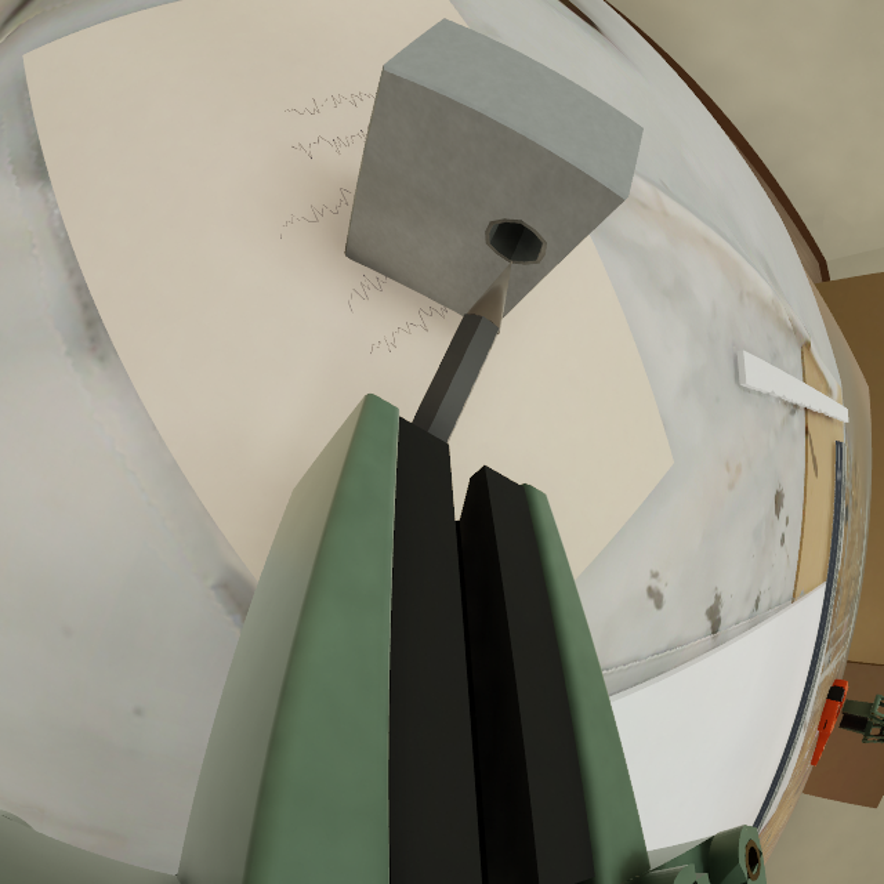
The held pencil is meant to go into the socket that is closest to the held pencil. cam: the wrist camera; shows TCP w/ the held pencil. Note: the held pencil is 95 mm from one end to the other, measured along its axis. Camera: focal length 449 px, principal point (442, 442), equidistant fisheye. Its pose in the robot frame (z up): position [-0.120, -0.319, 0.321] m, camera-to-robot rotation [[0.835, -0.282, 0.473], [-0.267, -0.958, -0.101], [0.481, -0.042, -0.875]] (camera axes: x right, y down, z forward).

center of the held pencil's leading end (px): (512, 260)
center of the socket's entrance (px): (515, 242)
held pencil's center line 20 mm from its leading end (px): (469, 349)
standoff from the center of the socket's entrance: 3.0 mm
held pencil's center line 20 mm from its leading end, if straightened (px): (473, 347)
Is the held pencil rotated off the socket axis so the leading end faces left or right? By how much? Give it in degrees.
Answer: 1° right
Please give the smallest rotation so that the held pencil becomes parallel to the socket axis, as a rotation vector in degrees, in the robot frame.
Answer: [-3, 3, -1]
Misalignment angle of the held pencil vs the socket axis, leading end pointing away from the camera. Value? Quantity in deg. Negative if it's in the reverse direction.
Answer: -4
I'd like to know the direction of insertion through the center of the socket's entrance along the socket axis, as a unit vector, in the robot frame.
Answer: [0.69, 0.72, 0.00]
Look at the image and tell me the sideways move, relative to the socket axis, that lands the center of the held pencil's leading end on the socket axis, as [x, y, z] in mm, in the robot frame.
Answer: [-1.0, 1.0, 1.2]
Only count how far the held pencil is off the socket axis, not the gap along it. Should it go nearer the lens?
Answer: Yes
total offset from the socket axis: 1.8 mm
